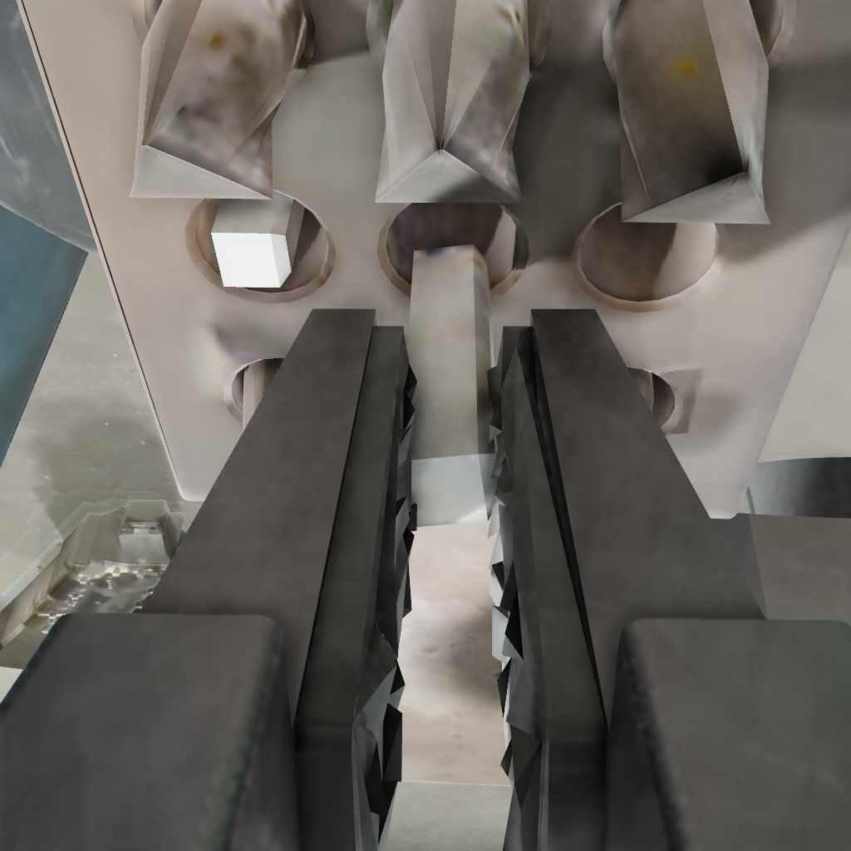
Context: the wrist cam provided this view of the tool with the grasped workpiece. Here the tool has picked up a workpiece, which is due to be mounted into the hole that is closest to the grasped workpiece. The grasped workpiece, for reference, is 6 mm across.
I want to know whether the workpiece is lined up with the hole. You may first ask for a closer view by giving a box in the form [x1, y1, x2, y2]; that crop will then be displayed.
[210, 130, 710, 630]
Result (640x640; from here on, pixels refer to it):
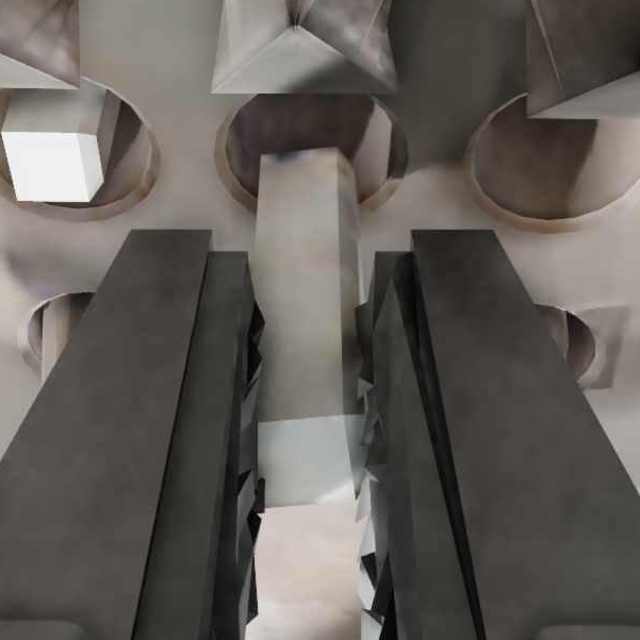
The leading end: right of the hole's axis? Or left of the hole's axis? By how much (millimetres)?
0 mm
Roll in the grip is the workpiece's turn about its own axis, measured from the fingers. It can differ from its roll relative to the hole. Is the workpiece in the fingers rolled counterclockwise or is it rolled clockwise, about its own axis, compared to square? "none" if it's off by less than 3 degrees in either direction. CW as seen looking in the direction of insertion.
Counterclockwise
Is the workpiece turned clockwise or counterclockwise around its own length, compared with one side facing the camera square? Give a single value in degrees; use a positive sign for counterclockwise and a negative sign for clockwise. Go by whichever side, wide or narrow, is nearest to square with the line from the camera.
7
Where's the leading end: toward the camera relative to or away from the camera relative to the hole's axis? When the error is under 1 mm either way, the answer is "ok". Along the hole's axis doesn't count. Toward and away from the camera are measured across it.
ok
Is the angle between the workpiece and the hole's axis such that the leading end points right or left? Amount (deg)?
Left, 1 degree
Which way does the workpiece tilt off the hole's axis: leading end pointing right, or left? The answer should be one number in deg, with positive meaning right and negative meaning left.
-1
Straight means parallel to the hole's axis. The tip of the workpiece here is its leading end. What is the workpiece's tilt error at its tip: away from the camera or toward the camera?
The tip is off by 10° away from the camera.
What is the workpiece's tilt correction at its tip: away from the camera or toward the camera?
The tip needs 10° toward the camera.
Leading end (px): (311, 189)
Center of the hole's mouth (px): (311, 157)
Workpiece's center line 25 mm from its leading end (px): (310, 440)
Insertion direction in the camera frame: [0.05, -0.76, 0.65]
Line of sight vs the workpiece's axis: 31 degrees
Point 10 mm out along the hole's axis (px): (305, 260)
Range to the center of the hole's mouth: 8.8 cm
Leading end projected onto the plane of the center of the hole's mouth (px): (313, 163)
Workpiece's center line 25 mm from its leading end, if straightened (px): (295, 495)
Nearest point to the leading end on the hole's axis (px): (309, 183)
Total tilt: 10 degrees
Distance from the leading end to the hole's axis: 1 mm
